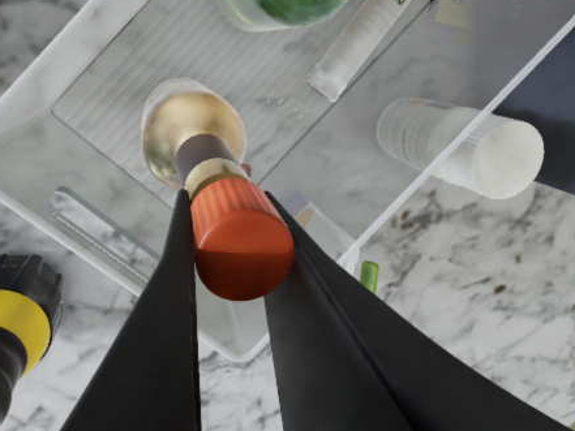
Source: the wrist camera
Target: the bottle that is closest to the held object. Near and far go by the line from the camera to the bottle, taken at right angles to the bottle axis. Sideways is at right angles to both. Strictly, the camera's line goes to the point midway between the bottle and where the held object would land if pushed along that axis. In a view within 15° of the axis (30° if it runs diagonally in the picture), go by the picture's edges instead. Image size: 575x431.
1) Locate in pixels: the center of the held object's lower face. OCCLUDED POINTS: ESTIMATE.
(230, 218)

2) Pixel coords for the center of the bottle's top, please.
(224, 206)

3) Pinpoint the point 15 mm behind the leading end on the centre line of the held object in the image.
(241, 243)

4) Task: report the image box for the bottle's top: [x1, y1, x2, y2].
[189, 172, 259, 239]

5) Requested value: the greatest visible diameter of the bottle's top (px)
72

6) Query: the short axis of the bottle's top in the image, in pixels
65

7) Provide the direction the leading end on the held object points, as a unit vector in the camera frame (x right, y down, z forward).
[-0.18, -0.22, 0.96]

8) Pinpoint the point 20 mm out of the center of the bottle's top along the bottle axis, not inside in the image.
(239, 238)

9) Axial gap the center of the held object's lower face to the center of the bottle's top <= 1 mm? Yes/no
No

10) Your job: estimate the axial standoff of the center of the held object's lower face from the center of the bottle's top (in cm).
0.37

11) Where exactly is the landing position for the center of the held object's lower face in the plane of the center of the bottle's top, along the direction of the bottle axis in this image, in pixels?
(227, 213)

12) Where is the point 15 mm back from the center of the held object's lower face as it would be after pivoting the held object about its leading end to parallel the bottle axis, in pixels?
(241, 243)

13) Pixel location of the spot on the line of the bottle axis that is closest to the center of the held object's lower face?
(227, 211)

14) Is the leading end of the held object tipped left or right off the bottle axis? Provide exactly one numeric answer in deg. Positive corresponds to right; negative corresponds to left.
1

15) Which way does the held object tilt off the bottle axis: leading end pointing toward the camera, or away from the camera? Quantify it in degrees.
0 degrees

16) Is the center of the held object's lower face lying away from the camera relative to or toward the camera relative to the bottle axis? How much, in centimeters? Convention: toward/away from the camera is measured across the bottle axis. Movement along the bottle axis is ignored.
0.22 cm away

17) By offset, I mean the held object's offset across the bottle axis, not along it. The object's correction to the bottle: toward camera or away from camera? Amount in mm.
Toward camera, 2.2 mm.
